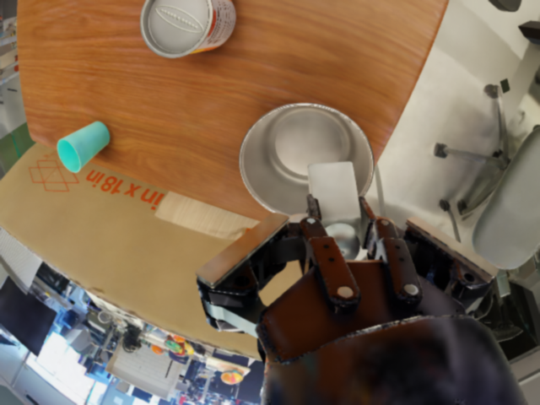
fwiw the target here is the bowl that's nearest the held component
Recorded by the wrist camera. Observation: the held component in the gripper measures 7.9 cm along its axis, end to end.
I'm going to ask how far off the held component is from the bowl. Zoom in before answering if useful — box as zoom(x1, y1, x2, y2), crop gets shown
zoom(190, 0, 460, 270)
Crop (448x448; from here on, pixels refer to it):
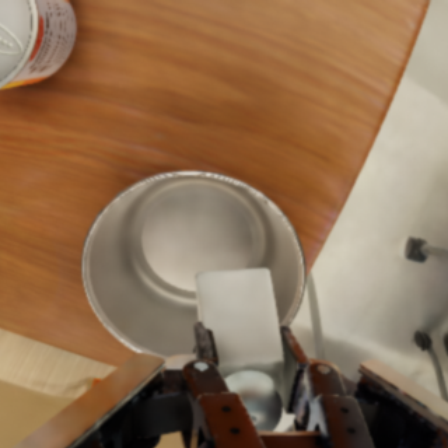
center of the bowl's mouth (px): (191, 283)
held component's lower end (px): (232, 298)
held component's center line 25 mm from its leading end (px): (238, 333)
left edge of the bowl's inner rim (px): (85, 279)
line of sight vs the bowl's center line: 30°
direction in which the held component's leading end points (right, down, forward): [0.08, -0.69, 0.72]
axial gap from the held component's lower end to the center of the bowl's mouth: 1.15 cm
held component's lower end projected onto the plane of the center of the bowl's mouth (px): (232, 286)
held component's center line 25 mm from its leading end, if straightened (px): (233, 328)

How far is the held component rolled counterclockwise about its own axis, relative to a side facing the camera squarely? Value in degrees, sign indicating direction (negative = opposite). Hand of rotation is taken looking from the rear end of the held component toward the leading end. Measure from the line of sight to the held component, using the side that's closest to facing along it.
-7

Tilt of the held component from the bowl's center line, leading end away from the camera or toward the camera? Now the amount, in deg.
6° toward

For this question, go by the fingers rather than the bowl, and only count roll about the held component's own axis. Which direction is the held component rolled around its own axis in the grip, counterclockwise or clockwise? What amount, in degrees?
8° counterclockwise

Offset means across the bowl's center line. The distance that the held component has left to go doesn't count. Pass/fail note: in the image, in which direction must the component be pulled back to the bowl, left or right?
Left

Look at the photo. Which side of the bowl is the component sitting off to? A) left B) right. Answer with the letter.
B
